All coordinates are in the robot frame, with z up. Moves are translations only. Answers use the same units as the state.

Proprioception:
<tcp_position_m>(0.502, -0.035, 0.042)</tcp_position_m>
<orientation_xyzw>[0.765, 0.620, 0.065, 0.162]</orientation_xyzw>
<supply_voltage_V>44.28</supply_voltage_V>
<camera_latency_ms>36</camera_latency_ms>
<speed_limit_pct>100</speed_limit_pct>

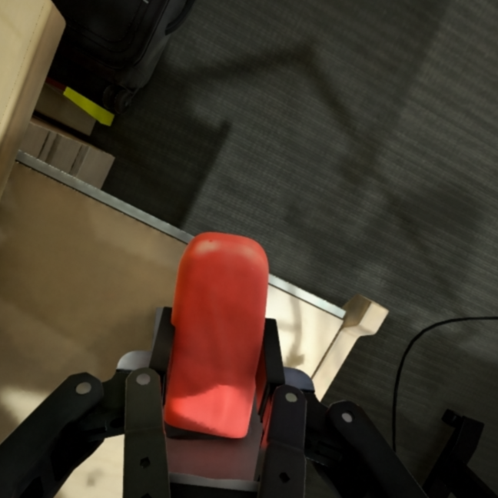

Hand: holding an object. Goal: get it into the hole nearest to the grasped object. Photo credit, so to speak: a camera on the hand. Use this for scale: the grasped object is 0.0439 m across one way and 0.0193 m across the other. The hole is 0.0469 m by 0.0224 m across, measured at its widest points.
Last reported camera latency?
36 ms
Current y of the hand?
-0.035
